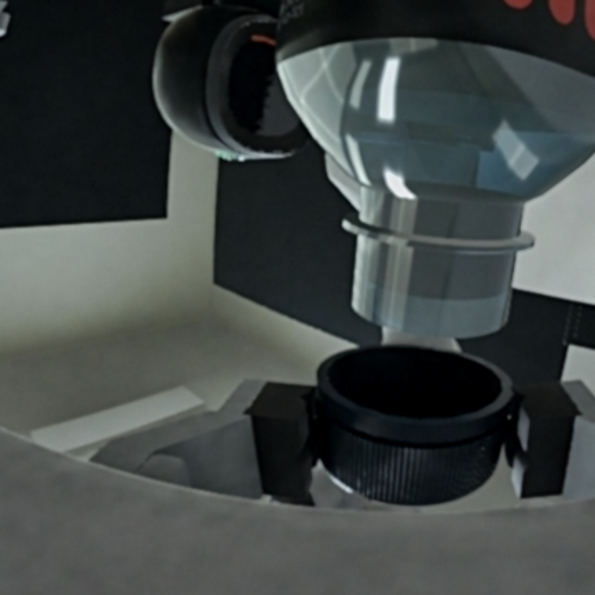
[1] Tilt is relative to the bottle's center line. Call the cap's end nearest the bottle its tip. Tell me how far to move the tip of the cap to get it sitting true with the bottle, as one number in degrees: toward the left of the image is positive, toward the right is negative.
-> -1.6°
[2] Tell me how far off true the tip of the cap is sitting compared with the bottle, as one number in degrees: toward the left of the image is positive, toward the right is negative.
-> 1.6°
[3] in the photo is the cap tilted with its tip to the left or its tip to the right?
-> left
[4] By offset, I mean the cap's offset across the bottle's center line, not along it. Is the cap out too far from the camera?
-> No
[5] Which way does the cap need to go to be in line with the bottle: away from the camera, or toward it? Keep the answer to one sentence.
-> It needs to go away from the camera.
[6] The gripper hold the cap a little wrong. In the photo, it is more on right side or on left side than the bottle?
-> Left side
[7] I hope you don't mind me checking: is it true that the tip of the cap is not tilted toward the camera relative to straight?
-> Yes
